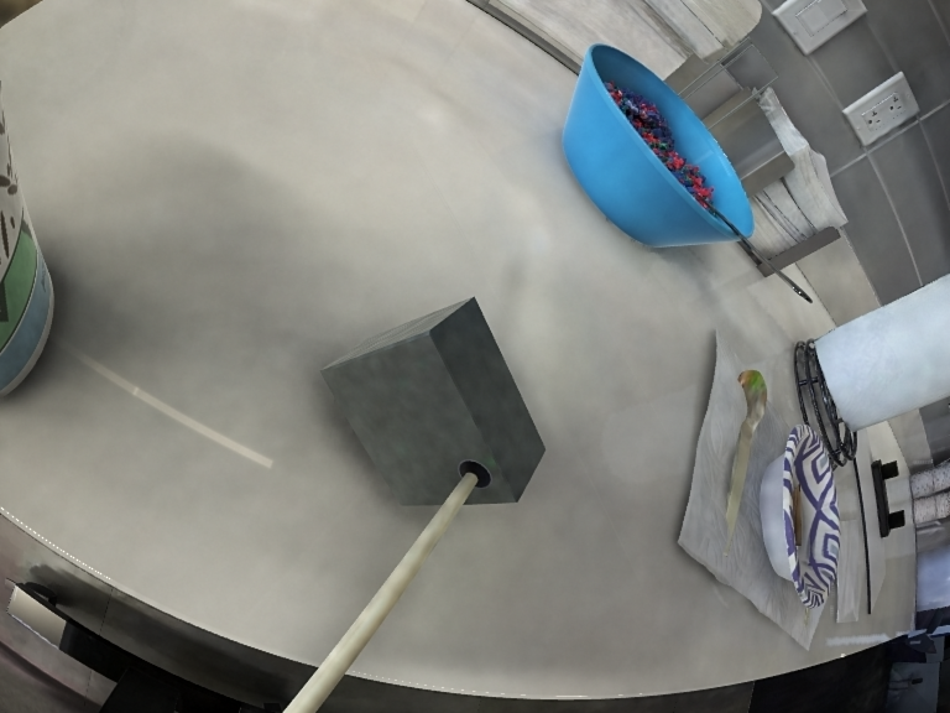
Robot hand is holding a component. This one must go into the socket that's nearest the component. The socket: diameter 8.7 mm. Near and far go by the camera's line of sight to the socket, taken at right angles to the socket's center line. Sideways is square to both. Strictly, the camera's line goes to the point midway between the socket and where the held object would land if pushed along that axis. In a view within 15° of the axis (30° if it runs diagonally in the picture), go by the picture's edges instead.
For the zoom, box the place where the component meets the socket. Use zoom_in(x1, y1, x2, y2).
zoom_in(410, 440, 540, 570)
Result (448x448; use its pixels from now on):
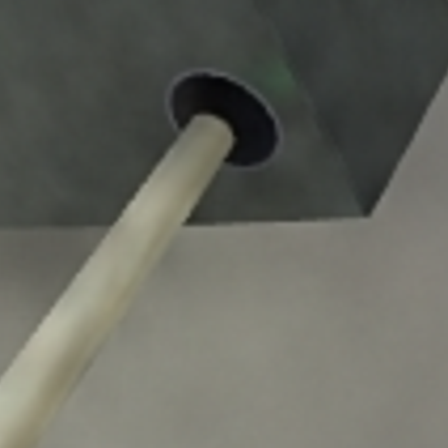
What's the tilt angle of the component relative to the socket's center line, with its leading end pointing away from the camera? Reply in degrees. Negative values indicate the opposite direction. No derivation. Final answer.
-11
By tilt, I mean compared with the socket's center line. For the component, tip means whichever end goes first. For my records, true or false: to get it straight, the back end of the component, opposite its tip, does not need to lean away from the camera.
True
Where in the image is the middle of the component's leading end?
(217, 125)
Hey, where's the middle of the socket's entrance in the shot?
(223, 121)
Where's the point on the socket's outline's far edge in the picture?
(202, 151)
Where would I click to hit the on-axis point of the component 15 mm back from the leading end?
(109, 282)
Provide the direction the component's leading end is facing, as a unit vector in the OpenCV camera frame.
[0.49, -0.57, 0.66]
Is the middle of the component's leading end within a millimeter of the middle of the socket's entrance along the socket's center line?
yes
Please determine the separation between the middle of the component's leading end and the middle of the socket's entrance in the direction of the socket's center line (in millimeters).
0.7
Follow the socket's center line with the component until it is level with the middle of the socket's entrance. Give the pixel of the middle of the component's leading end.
(221, 119)
